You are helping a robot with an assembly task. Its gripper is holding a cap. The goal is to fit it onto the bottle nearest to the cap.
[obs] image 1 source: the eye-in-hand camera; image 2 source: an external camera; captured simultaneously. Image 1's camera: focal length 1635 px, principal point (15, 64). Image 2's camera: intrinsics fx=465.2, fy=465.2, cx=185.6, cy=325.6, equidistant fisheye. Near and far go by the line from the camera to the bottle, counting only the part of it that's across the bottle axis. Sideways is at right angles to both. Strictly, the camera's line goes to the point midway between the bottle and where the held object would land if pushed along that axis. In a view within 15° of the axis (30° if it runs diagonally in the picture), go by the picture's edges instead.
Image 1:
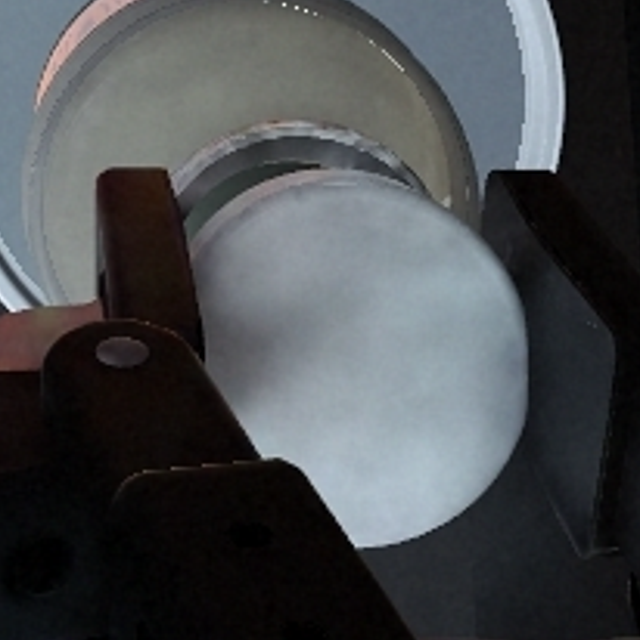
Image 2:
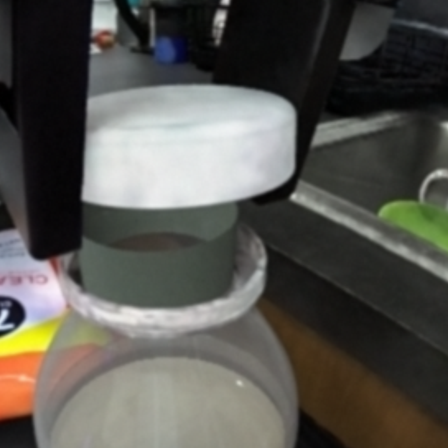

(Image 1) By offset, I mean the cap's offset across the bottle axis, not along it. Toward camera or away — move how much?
3 mm toward the camera.
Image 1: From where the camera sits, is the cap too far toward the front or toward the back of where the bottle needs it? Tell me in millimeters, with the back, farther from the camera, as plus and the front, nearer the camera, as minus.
+3 mm
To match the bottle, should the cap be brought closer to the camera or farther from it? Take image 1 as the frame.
Closer
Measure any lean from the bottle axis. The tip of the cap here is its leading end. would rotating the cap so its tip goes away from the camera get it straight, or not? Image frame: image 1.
no
